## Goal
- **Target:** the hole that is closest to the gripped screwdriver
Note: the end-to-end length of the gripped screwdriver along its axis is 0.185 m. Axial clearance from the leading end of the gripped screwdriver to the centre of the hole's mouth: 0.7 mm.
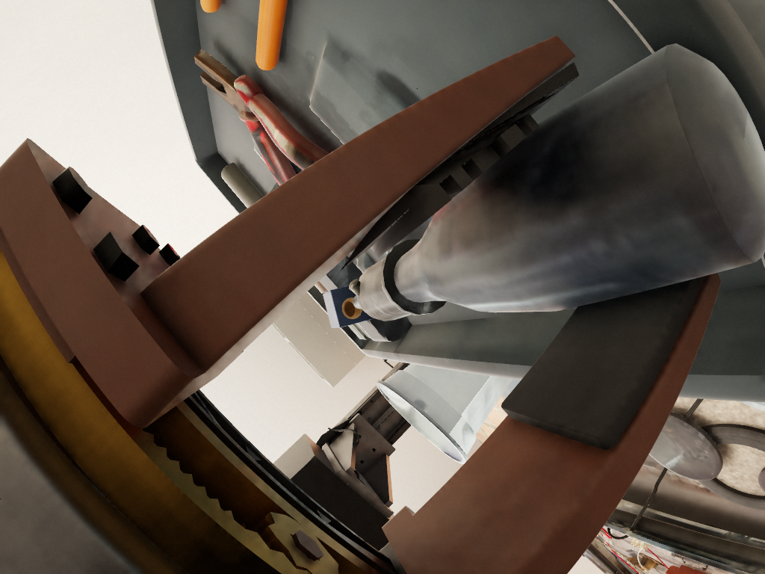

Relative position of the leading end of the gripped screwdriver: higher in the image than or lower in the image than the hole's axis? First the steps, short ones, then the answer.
Leading end at (359, 301), hole at (352, 308)
Gap along the axis ≈ 0.7 mm
Pushed straight in, it lands at (359, 301)
Its miss has a component of 6.5 px toward the top of the picture
Scale that way ≈ 1.91 px/mm
Offset = 6.5 / 1.91 = 3.4 mm
Answer: higher

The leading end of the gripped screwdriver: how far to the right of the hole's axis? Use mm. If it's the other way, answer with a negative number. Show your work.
Leading end at (359, 301), hole at (352, 308)
Gap along the axis ≈ 0.7 mm
Pushed straight in, it lands at (359, 301)
Its miss has a component of 7.1 px to the right
Scale that way ≈ 1.86 px/mm
Offset = 7.1 / 1.86 = 3.8 mm
Answer: 3.8

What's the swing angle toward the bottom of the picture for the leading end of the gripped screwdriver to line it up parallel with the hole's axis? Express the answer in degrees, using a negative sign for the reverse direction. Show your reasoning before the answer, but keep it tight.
Leading end at (359, 301)
50 mm back along its center line: (391, 290)
If it were straight, that would be at (390, 292)
The difference has a component of 2.6 px toward the top of the picture
At about 2.48 px/mm, that's 2.6 / 2.48 = 1.0 mm
Its tail end leans asin(1.0 / 50) = 1° that way, so its leading end points toward the bottom of the picture
Answer: -1

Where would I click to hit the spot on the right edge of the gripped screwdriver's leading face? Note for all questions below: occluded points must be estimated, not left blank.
(366, 302)

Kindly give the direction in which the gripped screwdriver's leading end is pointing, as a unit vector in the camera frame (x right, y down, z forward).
[-0.31, 0.13, 0.94]
